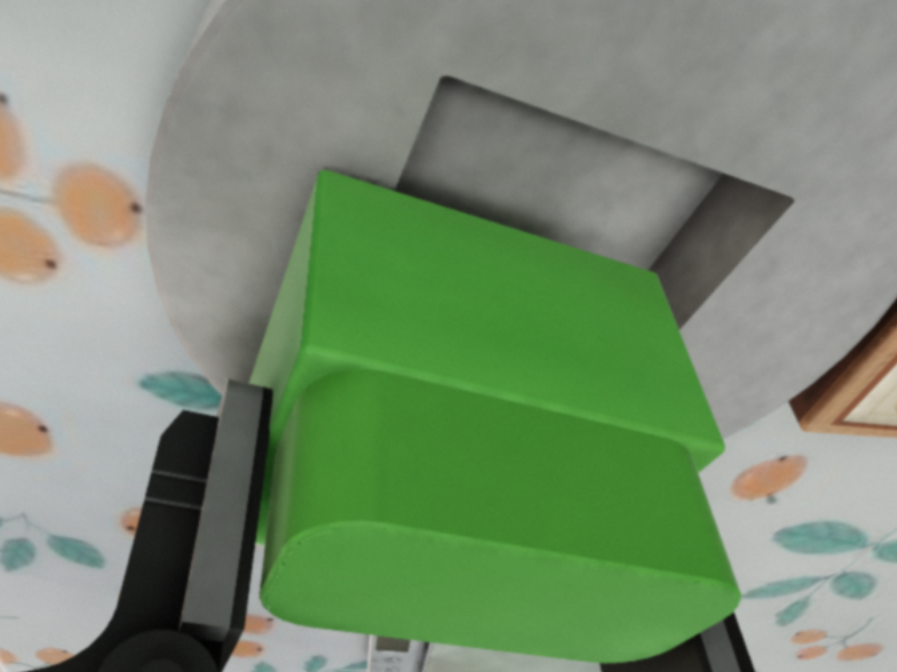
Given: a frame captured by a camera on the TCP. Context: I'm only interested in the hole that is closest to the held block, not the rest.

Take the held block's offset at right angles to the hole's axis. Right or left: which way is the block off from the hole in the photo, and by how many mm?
Left, 21 mm
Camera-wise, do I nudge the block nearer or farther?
nearer
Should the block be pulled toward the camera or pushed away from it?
pulled
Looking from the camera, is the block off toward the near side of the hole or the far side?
Far side
